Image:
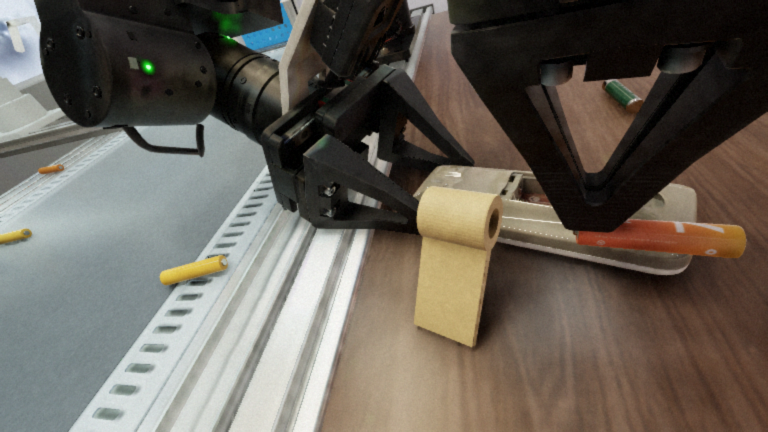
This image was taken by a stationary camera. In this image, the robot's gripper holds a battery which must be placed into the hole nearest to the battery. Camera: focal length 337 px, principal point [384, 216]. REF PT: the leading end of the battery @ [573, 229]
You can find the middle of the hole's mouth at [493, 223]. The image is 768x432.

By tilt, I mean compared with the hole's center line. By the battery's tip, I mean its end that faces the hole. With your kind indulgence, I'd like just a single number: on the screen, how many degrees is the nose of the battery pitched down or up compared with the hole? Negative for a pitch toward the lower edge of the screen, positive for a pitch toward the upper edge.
-6°

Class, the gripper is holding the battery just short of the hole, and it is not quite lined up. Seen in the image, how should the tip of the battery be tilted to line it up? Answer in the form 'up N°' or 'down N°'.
up 6°

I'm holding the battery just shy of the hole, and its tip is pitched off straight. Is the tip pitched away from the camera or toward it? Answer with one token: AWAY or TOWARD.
TOWARD

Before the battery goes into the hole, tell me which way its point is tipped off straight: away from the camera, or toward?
Toward
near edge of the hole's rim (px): [489, 222]
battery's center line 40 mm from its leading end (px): [719, 240]
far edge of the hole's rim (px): [497, 224]
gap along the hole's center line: 27.4 mm
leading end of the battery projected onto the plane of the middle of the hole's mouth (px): [496, 216]
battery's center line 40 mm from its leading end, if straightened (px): [727, 255]
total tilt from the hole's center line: 12°
